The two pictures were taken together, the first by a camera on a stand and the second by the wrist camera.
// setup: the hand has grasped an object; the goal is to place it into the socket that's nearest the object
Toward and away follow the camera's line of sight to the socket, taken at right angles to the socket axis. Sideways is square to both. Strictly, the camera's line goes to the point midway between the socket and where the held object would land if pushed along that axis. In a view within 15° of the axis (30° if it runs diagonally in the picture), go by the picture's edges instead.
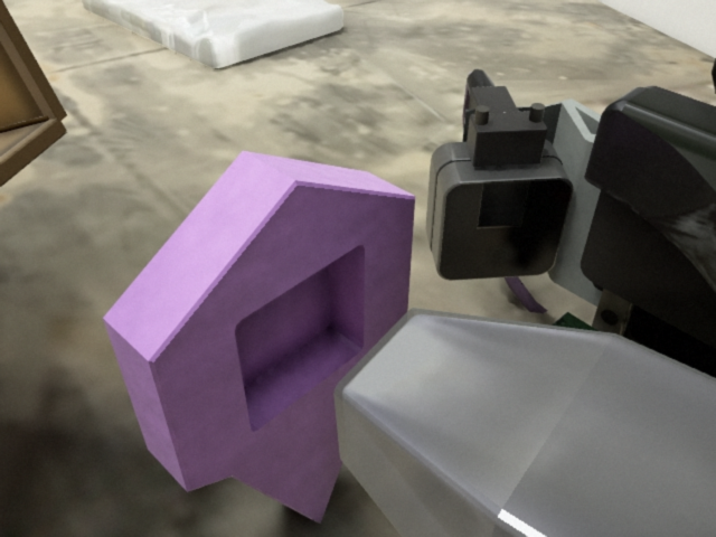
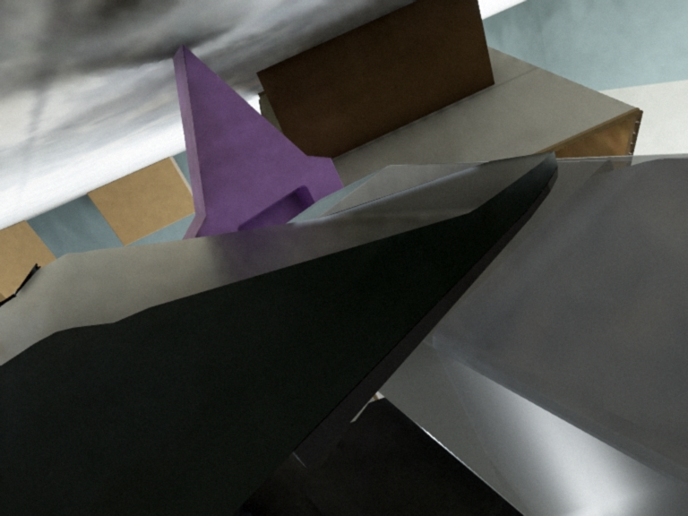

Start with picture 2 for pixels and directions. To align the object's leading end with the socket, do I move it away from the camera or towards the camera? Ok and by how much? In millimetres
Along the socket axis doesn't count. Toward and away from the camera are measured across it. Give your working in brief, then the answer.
Picture 2: leading end at (311, 244), socket at (291, 239)
Picture 1: leading end at (377, 384), socket at (307, 338)
Let g be the gap along the axis, d the offset away from picture 2's camera, and s the offset downward in picture 2
s ≈ 0.7 mm
In picture 2 it looks 8.8 mm out along the axis: 0.47 g + 0.88 d = 8.8
In picture 1 it looks 19.6 mm out along the axis: 0.84 g - 0.51 d - 0.15 s = 19.6
Solving: g = 22.3 mm, d = -1.9 mm
Final answer: Away, 1.9 mm
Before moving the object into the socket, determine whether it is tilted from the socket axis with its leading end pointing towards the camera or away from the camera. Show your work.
If it were straight, the object would be seen about 31° from end-on
It's seen about 27° from end-on
Its back end leans 31 - 27 = 4° towards the camera, so its leading end points away from the camera
Final answer: Away
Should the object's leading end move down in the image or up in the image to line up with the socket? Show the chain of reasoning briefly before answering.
Leading end at (311, 244), socket at (291, 239)
Gap along the axis ≈ 22.2 mm
Pushed straight in, it lands at (287, 240)
Its miss has a component of 1.4 px down in the image
Scale that way ≈ 2.05 px/mm
Offset = 1.4 / 2.05 = 0.7 mm
Final answer: Up
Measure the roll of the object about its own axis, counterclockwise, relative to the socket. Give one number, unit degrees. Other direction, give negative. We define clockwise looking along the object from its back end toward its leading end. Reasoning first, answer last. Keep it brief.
Across its leading end, its midline runs from (283, 265) to (337, 224)
Matched to the socket, that would run from (282, 264) to (338, 226)
So it's rolled about 3° counterclockwise
Final answer: 3
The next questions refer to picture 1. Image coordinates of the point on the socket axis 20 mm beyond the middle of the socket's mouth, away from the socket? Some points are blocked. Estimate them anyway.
(364, 381)
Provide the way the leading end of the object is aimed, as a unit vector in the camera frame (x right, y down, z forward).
[-0.79, -0.39, 0.47]
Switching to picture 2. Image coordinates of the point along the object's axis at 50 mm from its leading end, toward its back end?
(378, 269)
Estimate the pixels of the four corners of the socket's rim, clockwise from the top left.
(235, 227), (305, 183), (338, 249), (278, 296)
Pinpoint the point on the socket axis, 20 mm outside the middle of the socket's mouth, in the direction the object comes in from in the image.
(312, 243)
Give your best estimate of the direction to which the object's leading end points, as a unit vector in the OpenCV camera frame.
[-0.51, -0.19, 0.84]
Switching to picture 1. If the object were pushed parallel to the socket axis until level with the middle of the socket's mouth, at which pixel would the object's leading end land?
(313, 337)
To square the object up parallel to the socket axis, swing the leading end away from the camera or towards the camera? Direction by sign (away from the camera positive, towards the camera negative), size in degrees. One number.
3
